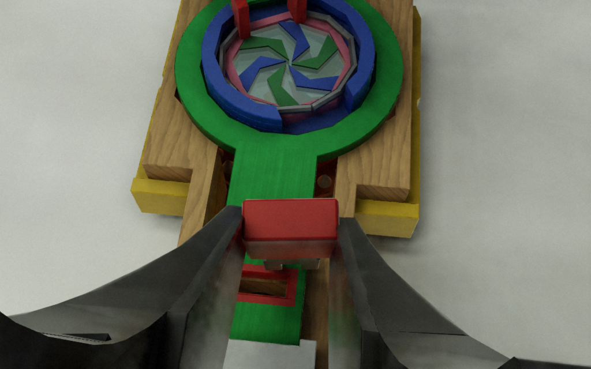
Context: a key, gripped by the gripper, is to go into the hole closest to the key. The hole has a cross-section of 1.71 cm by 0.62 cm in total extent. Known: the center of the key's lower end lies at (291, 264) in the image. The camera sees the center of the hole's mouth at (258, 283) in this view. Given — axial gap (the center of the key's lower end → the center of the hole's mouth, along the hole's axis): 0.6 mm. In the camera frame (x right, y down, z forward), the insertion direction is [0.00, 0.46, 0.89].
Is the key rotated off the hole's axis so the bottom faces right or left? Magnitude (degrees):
Right, 1°
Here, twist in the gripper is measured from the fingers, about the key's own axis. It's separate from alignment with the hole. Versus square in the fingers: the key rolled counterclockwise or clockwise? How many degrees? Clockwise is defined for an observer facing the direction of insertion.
Counterclockwise, 7°
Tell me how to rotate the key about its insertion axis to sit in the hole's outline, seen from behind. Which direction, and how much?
Clockwise, 7 degrees
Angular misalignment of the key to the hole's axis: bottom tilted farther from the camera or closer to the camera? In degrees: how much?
Farther, 9°
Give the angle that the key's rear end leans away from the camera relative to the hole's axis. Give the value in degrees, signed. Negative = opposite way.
-9
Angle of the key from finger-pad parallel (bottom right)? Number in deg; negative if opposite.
0
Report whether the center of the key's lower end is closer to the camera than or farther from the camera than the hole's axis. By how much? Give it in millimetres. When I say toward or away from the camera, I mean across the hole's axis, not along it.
Farther, 5.2 mm
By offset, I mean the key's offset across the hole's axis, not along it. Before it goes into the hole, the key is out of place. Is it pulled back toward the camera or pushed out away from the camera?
Pushed out
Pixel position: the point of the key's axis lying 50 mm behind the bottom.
(290, 221)
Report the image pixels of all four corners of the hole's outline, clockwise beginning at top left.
(231, 270), (288, 276), (286, 297), (228, 291)
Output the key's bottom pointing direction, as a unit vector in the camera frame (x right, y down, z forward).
[0.00, 0.32, 0.95]
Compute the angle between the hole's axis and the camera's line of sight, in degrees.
19°
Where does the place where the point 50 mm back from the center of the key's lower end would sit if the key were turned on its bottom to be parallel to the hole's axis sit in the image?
(291, 189)
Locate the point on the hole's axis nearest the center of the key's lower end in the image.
(258, 283)
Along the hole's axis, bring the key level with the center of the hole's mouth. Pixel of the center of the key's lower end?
(291, 264)
